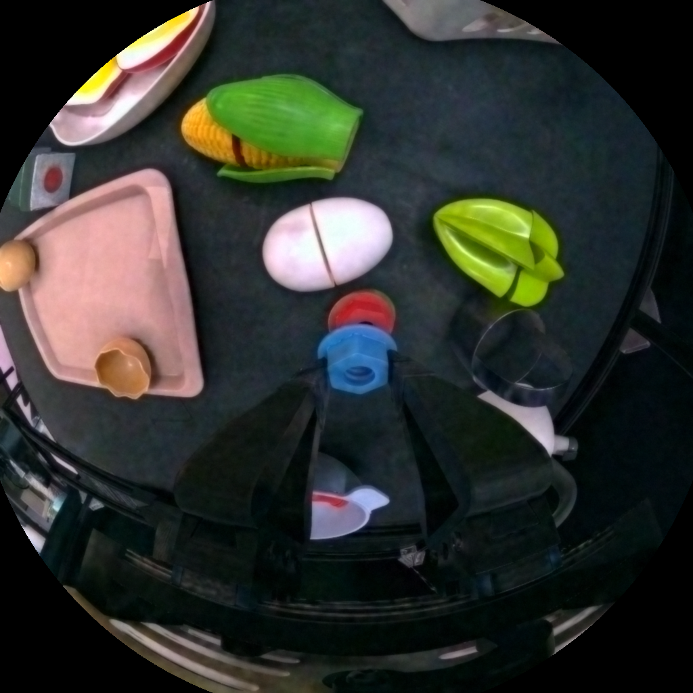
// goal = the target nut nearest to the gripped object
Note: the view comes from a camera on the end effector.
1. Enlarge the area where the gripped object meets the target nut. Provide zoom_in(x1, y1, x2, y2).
zoom_in(300, 280, 430, 410)
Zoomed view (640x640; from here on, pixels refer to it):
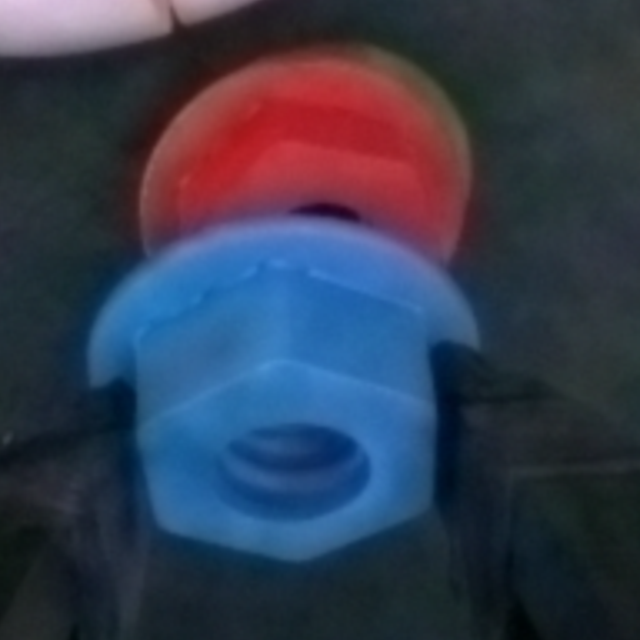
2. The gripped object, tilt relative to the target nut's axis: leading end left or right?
right
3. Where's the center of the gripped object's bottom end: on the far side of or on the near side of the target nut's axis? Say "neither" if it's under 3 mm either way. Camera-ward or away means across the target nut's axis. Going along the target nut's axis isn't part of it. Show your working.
Leading end at [283, 356], target nut at [320, 266]
Gap along the axis ≈ 12.4 mm
Pushed straight on, it lands at [269, 288]
Its miss has a component of 9.8 px to the far side
Scale that way ≈ 9.01 px/mm
Offset = 9.8 / 9.01 = 1.1 mm
Final answer: neither
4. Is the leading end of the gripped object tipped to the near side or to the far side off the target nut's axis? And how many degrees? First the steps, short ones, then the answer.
If it were straight, the gripped object would be seen about 33° from end-on
It's seen about 47° from end-on
Its back end leans 47 - 33 = 14° to the far side, so its leading end points to the near side
Final answer: near side, 14°
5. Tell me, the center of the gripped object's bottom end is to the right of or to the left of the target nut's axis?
left
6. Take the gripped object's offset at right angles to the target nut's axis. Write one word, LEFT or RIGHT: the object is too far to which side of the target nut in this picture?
LEFT
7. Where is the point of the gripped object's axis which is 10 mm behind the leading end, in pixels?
[288, 445]
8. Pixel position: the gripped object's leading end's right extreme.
[476, 326]
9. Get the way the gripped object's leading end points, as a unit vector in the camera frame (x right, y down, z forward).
[-0.02, -0.72, 0.70]
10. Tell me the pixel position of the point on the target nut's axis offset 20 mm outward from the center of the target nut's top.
[352, 380]
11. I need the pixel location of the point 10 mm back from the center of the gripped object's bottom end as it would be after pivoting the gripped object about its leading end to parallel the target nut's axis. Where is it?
[295, 422]
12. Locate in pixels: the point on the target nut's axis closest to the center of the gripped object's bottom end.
[339, 333]
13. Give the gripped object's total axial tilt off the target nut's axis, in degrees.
15°
